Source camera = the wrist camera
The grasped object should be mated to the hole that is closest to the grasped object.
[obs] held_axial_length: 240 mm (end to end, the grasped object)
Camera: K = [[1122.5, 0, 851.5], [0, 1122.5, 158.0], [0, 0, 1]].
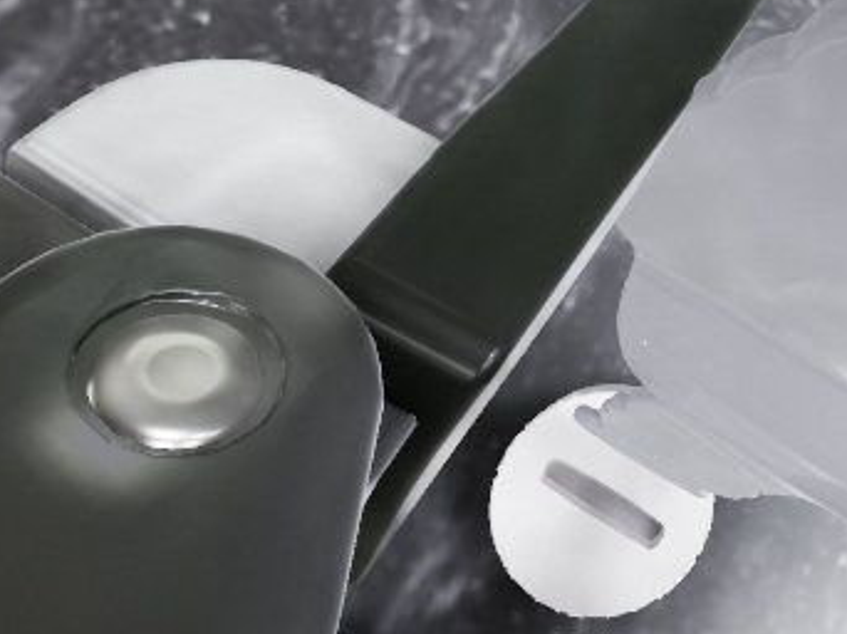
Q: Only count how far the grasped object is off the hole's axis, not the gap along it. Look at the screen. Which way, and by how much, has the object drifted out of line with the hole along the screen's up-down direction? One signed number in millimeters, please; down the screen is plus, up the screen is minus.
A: -9.9 mm
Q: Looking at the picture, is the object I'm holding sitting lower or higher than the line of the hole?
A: higher
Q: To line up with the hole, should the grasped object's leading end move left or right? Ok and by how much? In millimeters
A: left, 4.5 mm
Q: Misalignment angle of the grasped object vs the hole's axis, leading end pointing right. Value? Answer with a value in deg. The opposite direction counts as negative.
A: -9
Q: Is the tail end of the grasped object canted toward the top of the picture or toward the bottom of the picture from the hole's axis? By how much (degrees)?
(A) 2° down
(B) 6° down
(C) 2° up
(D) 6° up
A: D
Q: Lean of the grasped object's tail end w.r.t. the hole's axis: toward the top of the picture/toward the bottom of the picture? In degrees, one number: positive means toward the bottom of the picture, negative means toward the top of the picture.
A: -6
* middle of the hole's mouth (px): (603, 503)
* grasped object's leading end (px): (629, 449)
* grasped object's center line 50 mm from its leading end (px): (682, 442)
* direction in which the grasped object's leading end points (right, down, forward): [-0.34, 0.26, 0.91]
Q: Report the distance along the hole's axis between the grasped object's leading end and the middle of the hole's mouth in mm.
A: Unclear when looking along the axis: probably 0 to 9 mm. A look from the side would settle it.
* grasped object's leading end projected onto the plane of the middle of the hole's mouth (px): (629, 449)
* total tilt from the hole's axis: 11°
